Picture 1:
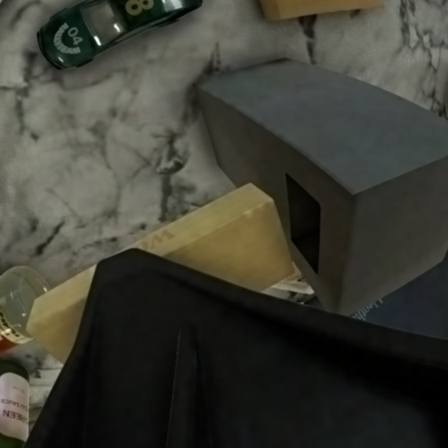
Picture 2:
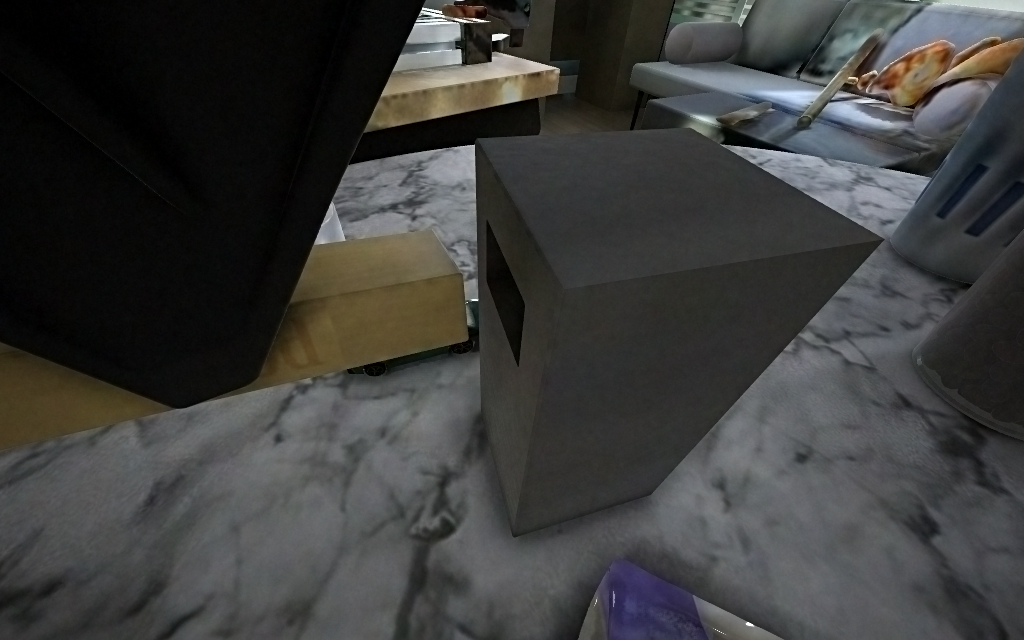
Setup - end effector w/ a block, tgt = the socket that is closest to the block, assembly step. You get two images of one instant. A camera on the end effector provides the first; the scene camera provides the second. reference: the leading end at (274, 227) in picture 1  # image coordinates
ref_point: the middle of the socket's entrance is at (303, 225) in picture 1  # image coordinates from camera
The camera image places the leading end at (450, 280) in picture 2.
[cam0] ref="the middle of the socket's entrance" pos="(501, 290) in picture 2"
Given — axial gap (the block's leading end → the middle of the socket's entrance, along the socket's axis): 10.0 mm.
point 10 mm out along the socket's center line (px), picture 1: (274, 237)
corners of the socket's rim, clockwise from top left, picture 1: (285, 171), (320, 204), (317, 275), (291, 240)
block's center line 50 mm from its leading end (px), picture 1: (118, 307)
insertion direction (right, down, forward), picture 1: [0.92, -0.38, -0.11]
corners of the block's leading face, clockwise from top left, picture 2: (434, 228), (463, 273), (469, 341), (441, 285)
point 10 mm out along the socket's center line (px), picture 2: (454, 297)
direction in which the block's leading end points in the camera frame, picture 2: [0.93, -0.21, 0.31]
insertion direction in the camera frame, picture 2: [0.96, -0.16, 0.23]
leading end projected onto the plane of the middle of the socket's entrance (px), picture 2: (496, 274)
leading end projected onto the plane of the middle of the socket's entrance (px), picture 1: (304, 215)
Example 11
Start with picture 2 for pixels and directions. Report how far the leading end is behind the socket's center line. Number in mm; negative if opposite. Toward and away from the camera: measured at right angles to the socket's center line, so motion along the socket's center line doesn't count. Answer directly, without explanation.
2.9
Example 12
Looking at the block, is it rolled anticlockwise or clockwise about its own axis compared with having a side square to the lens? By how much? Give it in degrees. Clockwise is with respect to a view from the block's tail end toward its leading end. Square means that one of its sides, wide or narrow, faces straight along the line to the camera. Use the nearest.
clockwise, 27 deg
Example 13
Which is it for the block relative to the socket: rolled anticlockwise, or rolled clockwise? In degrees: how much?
anticlockwise, 13 deg
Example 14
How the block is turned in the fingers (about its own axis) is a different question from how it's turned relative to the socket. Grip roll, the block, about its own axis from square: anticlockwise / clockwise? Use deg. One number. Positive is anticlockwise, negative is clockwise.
12
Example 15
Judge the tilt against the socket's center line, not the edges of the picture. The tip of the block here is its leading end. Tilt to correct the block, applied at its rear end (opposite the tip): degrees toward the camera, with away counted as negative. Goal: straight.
-5°
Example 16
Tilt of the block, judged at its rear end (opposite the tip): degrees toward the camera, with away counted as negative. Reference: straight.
5°
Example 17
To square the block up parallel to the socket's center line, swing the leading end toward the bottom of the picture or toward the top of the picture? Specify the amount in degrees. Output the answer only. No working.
down, 2 deg
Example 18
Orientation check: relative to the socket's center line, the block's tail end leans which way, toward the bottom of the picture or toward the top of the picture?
down
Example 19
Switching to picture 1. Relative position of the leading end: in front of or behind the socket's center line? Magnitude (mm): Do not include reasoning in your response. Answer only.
in front, 3.8 mm
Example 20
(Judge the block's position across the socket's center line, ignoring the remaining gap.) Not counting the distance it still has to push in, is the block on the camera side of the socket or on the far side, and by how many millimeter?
On the camera side, 3.8 mm.
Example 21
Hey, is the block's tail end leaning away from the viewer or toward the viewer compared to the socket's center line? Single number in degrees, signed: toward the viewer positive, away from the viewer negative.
-3
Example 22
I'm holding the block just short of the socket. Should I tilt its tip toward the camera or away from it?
Away from the camera.
